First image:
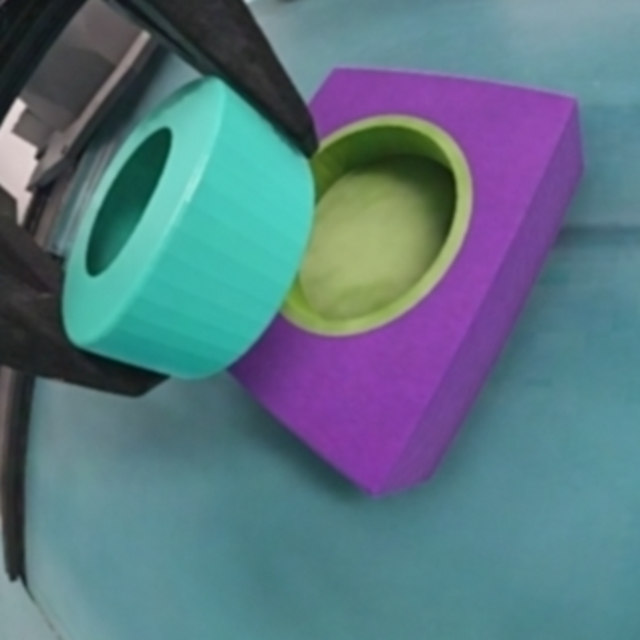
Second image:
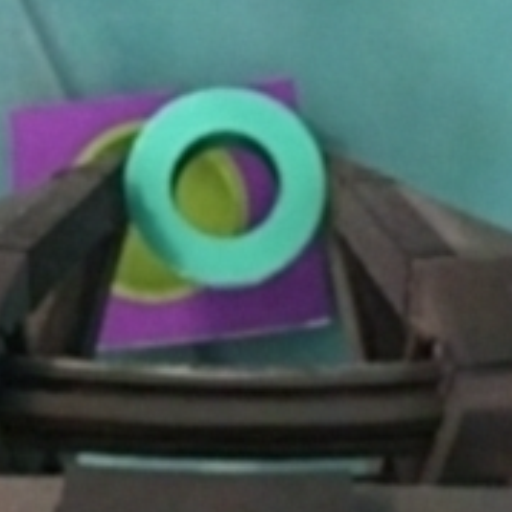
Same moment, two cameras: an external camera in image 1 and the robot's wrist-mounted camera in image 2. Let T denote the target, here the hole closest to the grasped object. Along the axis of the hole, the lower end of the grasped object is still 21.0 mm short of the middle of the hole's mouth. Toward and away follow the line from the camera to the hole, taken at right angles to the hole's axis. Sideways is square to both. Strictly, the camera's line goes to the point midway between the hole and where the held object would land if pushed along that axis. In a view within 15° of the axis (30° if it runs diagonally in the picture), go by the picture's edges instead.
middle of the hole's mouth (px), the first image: x=351, y=213
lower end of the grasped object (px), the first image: x=216, y=251
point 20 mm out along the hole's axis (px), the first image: x=291, y=159
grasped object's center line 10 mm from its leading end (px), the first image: x=170, y=225
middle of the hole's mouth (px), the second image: x=153, y=208
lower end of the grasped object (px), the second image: x=226, y=197
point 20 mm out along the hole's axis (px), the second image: x=144, y=191
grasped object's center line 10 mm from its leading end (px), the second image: x=225, y=190
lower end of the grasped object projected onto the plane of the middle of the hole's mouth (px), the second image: x=226, y=214
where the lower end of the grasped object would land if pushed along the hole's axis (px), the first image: x=292, y=289
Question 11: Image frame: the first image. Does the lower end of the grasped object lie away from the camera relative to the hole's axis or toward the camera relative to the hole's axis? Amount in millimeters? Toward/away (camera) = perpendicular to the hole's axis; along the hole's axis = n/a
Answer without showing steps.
away, 1.9 mm
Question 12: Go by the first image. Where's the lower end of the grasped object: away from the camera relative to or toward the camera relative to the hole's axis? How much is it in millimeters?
away, 1.9 mm
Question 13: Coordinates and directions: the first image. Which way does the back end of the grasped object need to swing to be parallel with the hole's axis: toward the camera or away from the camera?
toward
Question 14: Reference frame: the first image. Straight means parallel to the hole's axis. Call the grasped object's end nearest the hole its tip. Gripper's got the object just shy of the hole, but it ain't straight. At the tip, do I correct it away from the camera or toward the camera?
Away
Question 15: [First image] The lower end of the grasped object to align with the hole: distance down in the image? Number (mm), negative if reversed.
-19.5
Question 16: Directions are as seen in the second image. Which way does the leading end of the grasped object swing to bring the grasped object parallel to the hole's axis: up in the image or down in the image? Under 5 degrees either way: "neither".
neither
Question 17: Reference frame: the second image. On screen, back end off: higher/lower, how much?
Lower, 4°
